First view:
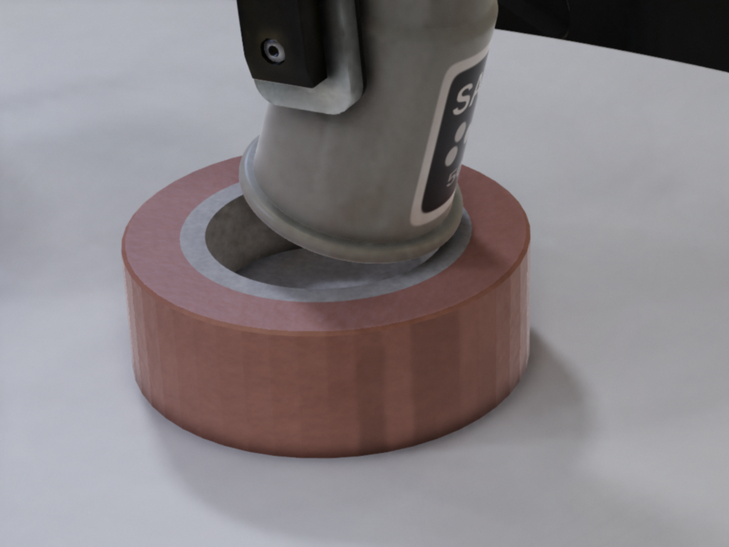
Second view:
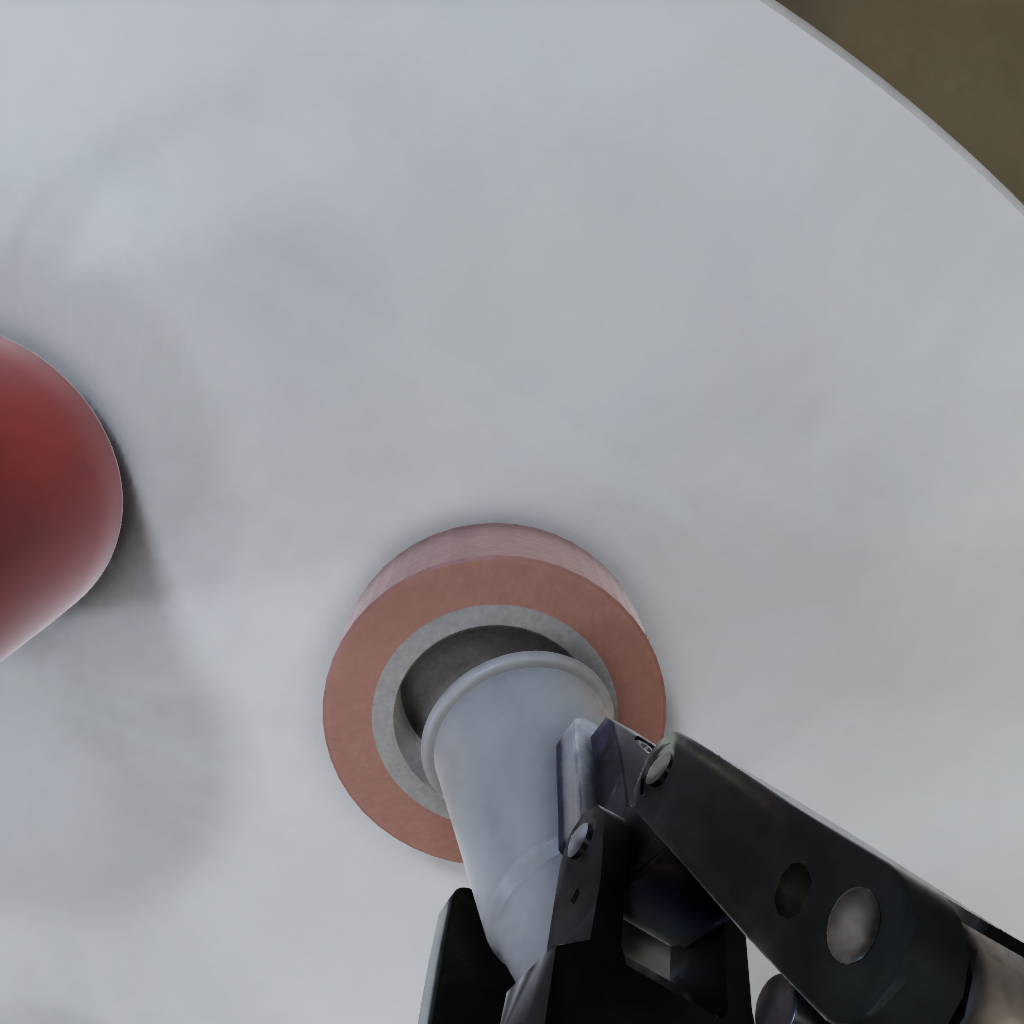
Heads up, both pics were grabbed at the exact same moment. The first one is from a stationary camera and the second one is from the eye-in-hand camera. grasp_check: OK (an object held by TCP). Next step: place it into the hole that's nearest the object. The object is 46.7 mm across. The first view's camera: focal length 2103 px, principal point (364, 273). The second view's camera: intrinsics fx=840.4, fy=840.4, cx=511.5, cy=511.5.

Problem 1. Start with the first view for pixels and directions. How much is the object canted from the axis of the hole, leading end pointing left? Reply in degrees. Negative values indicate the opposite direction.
13
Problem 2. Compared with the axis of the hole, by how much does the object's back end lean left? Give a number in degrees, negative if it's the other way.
-13
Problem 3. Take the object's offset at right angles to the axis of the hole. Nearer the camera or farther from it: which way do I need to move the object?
Nearer the camera.
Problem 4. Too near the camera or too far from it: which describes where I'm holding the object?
Too far from it.
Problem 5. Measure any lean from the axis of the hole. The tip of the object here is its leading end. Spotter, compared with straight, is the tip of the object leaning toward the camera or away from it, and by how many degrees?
Away from the camera, 10°
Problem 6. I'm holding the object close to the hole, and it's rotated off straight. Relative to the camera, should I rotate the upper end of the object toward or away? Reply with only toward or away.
away
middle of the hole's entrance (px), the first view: (325, 229)
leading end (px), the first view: (349, 196)
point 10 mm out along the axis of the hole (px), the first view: (323, 186)
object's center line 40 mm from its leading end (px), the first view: (389, 33)
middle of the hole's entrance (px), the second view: (495, 719)
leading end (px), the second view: (517, 730)
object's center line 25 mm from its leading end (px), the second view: (547, 805)
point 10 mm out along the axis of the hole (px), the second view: (495, 741)
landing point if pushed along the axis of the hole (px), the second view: (516, 716)
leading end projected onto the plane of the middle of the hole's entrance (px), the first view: (350, 226)
